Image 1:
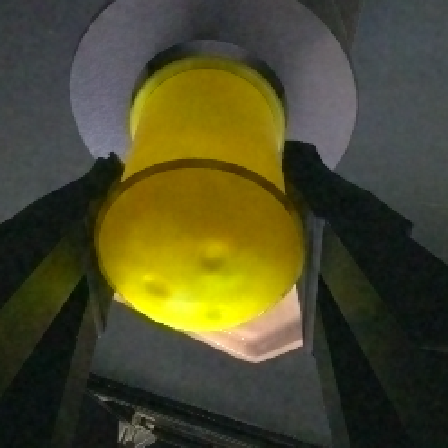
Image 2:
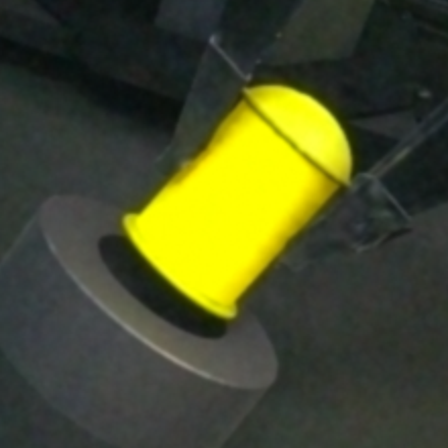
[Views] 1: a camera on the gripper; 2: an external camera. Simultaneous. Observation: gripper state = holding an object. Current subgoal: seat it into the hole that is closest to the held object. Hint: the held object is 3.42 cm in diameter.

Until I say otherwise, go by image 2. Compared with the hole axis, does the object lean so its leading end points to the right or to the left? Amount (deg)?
5° left
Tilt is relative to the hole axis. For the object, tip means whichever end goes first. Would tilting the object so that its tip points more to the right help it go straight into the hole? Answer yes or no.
yes
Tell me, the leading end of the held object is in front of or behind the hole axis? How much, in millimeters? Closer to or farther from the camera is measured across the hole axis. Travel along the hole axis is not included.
0 mm
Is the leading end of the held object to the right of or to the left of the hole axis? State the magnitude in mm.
0 mm
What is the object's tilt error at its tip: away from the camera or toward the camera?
The tip is off by 6° toward the camera.
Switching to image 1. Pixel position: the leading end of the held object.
(206, 126)
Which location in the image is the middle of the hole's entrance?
(208, 112)
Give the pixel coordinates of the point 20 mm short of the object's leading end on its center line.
(203, 176)
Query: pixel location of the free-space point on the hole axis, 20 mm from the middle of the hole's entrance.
(197, 165)
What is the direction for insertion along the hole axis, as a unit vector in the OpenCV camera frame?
[0.14, -0.53, 0.83]
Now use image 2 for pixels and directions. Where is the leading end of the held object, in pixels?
(177, 268)
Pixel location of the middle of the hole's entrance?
(163, 285)
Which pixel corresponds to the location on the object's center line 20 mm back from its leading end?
(235, 204)
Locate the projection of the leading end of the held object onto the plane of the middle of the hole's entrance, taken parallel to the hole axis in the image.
(163, 286)
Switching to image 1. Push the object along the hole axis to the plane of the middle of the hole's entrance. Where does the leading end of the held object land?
(209, 113)
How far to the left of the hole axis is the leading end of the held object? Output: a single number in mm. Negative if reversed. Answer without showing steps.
0
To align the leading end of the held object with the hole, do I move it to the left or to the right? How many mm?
0 mm
